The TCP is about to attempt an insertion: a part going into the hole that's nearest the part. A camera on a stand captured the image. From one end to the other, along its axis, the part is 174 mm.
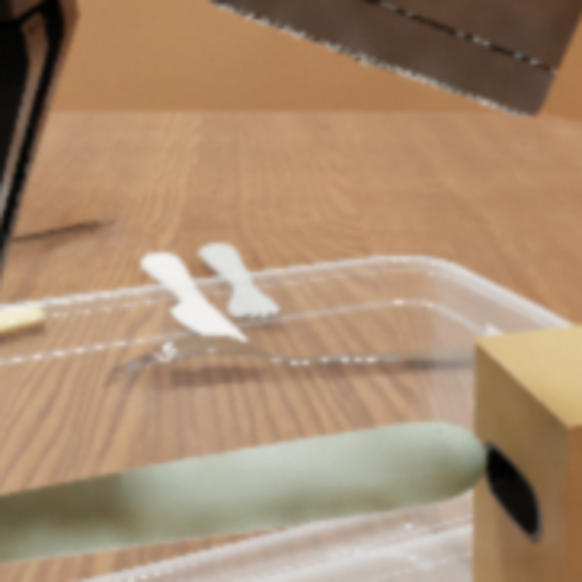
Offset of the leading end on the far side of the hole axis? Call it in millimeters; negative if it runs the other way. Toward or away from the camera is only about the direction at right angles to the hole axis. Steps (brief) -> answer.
Leading end at (482, 451), hole at (511, 490)
Gap along the axis ≈ 3.0 mm
Pushed straight in, it lands at (499, 449)
Its miss has a component of 5.6 px to the far side
Scale that way ≈ 2.02 px/mm
Offset = 5.6 / 2.02 = 2.8 mm
Answer: 2.8
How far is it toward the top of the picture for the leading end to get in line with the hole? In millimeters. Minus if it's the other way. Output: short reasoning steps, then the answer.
Leading end at (482, 451), hole at (511, 490)
Gap along the axis ≈ 3.0 mm
Pushed straight in, it lands at (499, 449)
Its miss has a component of 42.6 px toward the top of the picture
Scale that way ≈ 6.11 px/mm
Offset = 42.6 / 6.11 = 7.0 mm
Answer: -7.0
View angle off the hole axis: 71°
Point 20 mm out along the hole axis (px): (390, 512)
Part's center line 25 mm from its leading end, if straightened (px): (329, 476)
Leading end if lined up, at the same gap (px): (494, 493)
